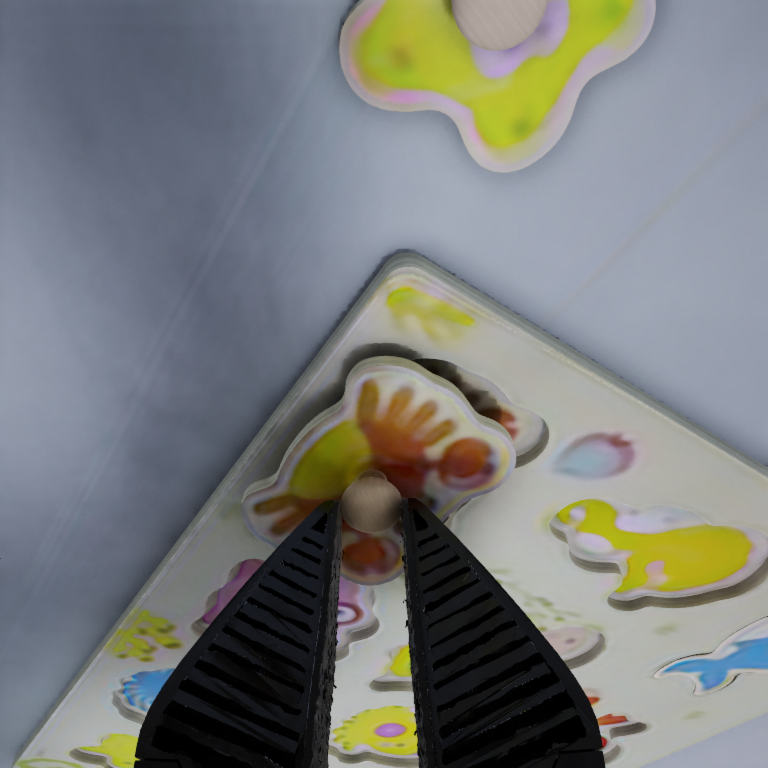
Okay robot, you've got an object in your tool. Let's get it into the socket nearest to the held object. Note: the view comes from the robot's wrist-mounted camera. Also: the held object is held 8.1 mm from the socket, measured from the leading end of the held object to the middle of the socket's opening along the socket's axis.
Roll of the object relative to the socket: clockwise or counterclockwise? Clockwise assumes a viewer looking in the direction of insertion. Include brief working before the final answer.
Across its leading end, its midline runs from (297, 430) to (448, 520)
Matched to the socket, that would run from (295, 433) to (451, 518)
So it's rolled about 3° clockwise
Answer: Clockwise

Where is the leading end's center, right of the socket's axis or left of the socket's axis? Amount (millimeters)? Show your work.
Leading end at (376, 477), socket at (417, 465)
Gap along the axis ≈ 8.1 mm
Pushed straight in, it lands at (377, 452)
Its miss has a component of 40.0 px left
Scale that way ≈ 4.15 px/mm
Offset = 40.0 / 4.15 = 9.6 mm
Answer: Left, 9.6 mm

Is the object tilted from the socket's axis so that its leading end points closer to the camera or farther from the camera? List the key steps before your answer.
If it were straight, the object would be seen about 48° from end-on
It's seen about 40° from end-on
Its rear end leans 48 - 40 = 8° closer to the camera, so its leading end points farther from the camera
Answer: Farther

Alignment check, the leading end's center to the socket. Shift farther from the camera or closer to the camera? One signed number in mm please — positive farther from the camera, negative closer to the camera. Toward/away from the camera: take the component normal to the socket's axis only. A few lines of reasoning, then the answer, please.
Leading end at (376, 477), socket at (417, 465)
Gap along the axis ≈ 8.1 mm
Pushed straight in, it lands at (377, 452)
Its miss has a component of 14.3 px closer to the camera
Scale that way ≈ 2.89 px/mm
Offset = 14.3 / 2.89 = 4.9 mm
Answer: 4.9
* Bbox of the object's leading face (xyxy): [245, 355, 513, 574]
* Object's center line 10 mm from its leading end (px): (377, 508)
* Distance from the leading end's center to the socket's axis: 10.8 mm
